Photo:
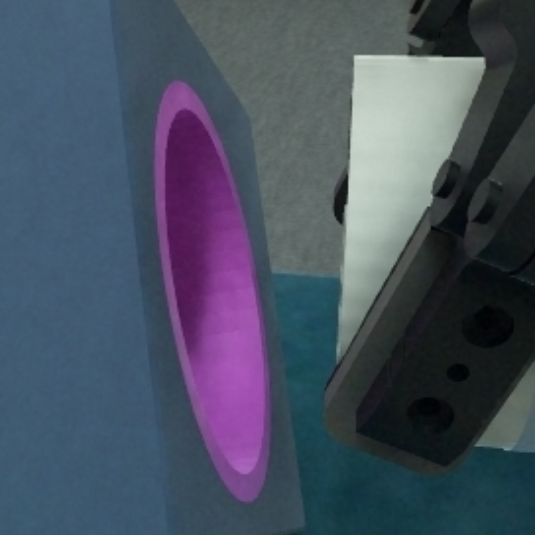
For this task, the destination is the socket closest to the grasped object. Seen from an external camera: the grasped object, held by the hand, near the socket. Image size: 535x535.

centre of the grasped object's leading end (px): (343, 247)
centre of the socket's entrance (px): (221, 290)
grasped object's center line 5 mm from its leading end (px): (372, 248)
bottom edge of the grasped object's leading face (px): (333, 433)
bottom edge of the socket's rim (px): (252, 469)
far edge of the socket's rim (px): (253, 283)
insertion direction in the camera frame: [-0.96, 0.16, 0.24]
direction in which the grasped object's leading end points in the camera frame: [-0.99, -0.05, 0.13]
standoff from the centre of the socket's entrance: 22.9 mm
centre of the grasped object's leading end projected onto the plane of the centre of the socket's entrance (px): (215, 270)
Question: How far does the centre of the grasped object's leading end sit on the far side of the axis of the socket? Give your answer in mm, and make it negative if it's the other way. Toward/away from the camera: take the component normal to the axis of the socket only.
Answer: -1.6
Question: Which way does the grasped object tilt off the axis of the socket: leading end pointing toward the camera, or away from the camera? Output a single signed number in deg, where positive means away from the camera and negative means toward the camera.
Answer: -6
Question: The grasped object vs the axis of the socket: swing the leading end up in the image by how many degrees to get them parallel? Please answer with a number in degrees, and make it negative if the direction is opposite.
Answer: -13
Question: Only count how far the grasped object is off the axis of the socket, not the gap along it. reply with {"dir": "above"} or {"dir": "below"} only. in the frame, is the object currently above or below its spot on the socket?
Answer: {"dir": "above"}
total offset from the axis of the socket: 4.1 mm
